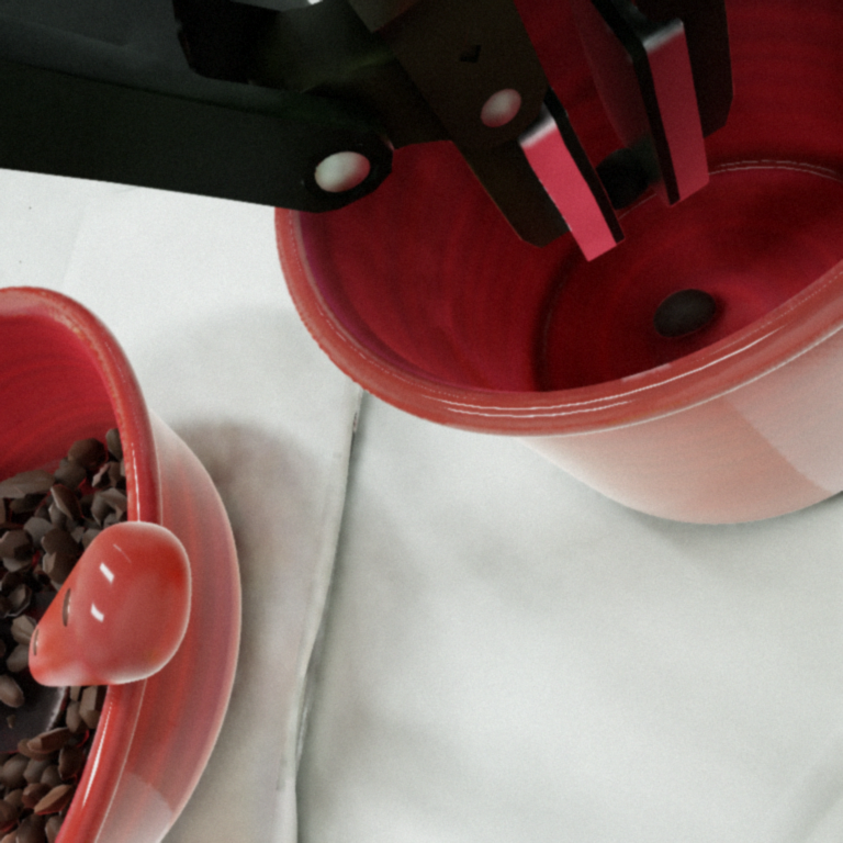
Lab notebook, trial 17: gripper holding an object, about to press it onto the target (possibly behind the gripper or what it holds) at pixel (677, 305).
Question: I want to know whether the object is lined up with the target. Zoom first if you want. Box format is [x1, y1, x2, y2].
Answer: [510, 40, 790, 320]
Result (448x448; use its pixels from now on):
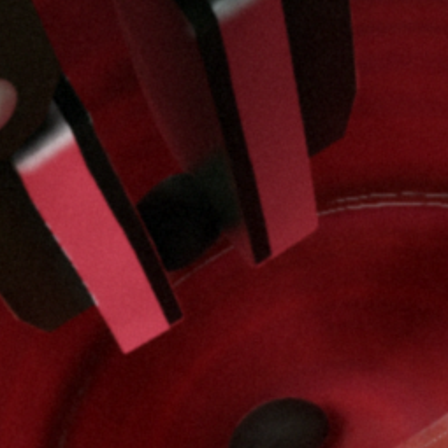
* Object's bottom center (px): (179, 232)
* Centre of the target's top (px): (267, 424)
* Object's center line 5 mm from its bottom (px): (166, 208)
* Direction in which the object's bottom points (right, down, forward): [0.47, 0.24, 0.85]
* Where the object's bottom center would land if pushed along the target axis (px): (265, 381)
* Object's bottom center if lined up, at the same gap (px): (180, 283)
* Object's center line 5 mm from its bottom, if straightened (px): (163, 205)
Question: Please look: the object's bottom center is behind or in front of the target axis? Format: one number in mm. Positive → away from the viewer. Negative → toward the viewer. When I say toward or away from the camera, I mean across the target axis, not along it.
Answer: 5.5
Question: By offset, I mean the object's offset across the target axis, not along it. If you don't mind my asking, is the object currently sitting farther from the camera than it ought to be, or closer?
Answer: farther
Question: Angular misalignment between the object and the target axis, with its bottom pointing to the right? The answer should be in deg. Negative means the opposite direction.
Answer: -1
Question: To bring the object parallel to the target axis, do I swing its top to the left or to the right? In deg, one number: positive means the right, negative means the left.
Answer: -1
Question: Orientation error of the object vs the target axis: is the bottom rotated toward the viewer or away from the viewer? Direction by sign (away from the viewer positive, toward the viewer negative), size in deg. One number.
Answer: 5
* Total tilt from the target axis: 5°
